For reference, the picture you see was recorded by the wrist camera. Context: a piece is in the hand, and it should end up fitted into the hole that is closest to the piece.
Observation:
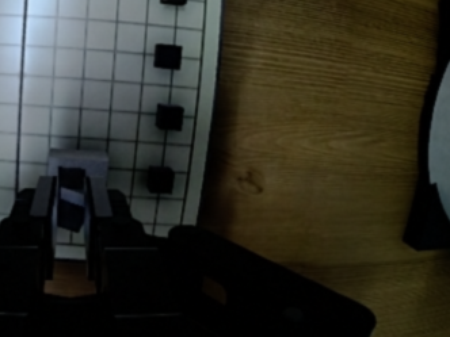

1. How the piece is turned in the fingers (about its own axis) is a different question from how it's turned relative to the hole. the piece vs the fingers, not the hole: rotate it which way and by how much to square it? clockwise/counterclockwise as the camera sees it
counterclockwise, 20°
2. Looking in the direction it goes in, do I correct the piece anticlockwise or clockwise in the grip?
anticlockwise
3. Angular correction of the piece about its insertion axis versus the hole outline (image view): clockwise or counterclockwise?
counterclockwise
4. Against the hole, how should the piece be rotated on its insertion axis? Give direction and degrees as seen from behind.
Anticlockwise 17°
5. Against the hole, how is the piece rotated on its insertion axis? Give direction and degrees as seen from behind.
Clockwise 17°
